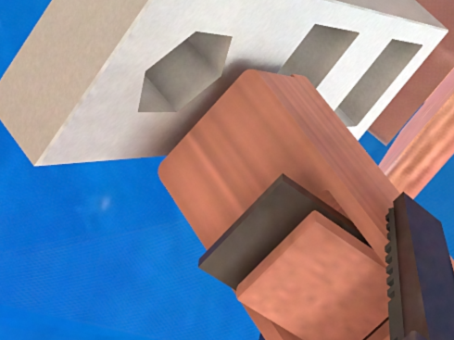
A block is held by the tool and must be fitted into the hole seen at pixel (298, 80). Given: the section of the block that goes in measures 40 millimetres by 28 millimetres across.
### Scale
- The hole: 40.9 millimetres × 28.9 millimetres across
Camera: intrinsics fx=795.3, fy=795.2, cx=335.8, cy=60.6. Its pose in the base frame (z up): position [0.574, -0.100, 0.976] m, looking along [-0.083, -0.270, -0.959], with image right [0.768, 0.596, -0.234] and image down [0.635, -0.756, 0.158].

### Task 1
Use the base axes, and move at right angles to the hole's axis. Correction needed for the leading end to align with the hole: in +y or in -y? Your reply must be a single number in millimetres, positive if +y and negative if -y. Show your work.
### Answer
Move right ≈ 21.4 mm, along [0.12, 0.92, -0.37]
Move away from the camera ≈ 19.9 mm, along [0.29, -0.39, -0.87]
y: 21.4 × 0.92 + 19.9 × -0.39 = 11.9 mm
Answer: 11.9
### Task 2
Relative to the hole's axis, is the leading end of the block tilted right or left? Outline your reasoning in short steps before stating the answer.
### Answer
Leading end at (232, 120)
50 mm back along its center line: (340, 269)
If it were straight, that would be at (354, 257)
The difference has a component of 17.5 px left
At about 4.08 px/mm, that's 17.5 / 4.08 = 4.3 mm
Its rear end leans asin(4.3 / 50) = 5° that way, so its leading end points right
Answer: Right
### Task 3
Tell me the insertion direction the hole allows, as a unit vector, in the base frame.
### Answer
[-0.95, 0.00, -0.32]
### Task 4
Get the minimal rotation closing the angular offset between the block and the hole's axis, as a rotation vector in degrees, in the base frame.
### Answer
[-1, 3, 4]
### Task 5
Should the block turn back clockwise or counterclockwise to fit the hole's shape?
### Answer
counterclockwise
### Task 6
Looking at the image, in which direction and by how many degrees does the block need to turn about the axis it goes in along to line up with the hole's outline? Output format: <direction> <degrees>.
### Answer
counterclockwise 3
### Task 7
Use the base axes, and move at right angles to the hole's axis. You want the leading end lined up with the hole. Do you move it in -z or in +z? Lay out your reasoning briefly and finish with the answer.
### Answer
Move right ≈ 21.4 mm, along [0.12, 0.92, -0.37]
Move away from the camera ≈ 19.9 mm, along [0.29, -0.39, -0.87]
z: 21.4 × -0.37 + 19.9 × -0.87 = -25.2 mm
Answer: -z
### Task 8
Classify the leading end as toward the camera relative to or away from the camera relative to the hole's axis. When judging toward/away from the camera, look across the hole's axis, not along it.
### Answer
Toward
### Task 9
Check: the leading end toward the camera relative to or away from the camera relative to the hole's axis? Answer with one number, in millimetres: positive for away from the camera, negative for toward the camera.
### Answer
-19.9
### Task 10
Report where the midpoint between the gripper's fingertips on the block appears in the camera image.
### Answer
(348, 279)
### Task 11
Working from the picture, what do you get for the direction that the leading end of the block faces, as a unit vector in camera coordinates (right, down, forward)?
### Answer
[-0.59, -0.70, 0.40]
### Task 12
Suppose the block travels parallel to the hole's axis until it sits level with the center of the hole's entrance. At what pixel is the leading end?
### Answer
(223, 110)
